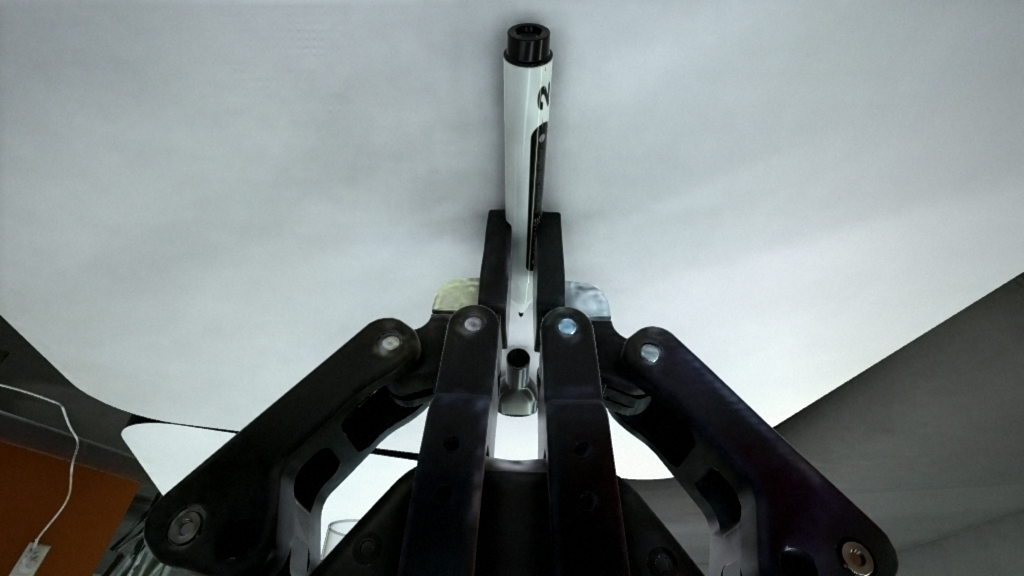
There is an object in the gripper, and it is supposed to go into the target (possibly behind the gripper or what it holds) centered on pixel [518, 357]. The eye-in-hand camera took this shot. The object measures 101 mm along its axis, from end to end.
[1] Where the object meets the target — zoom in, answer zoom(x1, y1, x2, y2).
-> zoom(450, 250, 590, 390)
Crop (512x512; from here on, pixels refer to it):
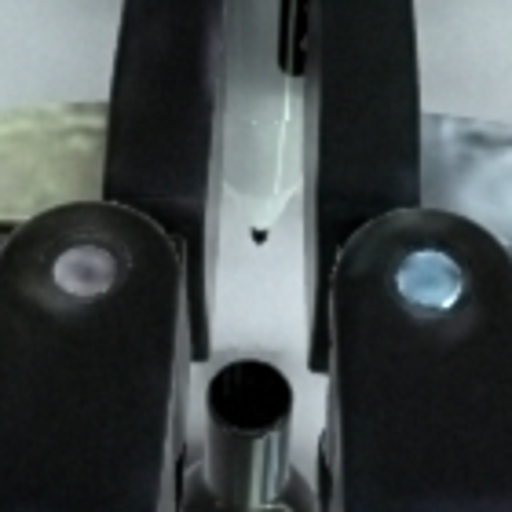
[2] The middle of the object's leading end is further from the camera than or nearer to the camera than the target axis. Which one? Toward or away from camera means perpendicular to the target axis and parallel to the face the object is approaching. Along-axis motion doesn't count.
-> Further
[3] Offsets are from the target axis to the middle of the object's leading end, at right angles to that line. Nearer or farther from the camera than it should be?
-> farther
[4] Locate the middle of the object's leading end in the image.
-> (259,247)
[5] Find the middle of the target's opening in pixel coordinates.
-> (250,394)
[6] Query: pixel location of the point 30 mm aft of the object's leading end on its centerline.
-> (264,47)
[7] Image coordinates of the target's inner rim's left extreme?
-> (211,392)
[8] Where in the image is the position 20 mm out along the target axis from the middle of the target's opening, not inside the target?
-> (254,292)
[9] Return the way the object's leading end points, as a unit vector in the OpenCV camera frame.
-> [0.00, 0.64, 0.77]
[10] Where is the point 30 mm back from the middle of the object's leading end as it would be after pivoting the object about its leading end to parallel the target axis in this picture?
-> (268,45)
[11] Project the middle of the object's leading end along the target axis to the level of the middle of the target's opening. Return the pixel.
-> (253,380)
